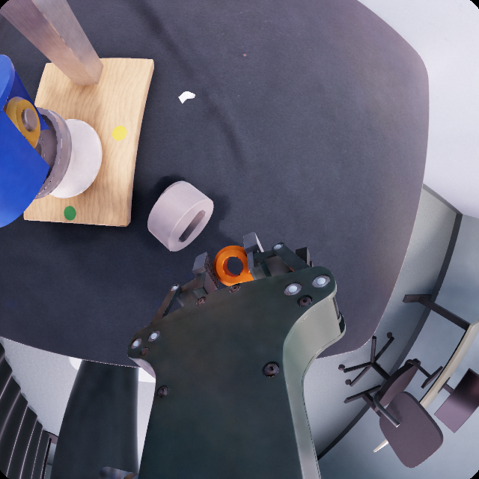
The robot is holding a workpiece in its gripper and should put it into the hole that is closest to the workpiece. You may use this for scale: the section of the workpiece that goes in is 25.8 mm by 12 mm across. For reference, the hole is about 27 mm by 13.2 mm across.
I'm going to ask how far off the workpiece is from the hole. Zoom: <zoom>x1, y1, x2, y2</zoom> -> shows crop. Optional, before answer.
<zoom>160, 200, 270, 310</zoom>
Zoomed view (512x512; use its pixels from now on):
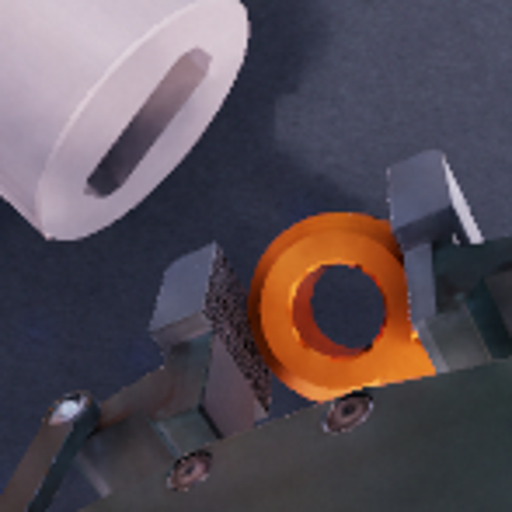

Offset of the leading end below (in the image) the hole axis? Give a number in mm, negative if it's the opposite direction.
2.2

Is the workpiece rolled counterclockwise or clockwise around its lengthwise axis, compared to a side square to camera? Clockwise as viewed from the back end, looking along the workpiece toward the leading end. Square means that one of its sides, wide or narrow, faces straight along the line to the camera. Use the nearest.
counterclockwise

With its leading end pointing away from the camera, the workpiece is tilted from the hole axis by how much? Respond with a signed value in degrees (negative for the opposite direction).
-1

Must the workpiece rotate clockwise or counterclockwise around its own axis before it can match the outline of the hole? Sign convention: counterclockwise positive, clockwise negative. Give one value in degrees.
-3
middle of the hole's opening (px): (148, 124)
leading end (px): (273, 249)
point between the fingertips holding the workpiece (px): (327, 268)
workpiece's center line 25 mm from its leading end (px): (414, 361)
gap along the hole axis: 26.5 mm
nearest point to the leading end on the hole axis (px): (284, 238)
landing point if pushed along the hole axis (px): (137, 134)
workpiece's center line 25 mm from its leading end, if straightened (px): (412, 363)
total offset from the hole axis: 2.5 mm
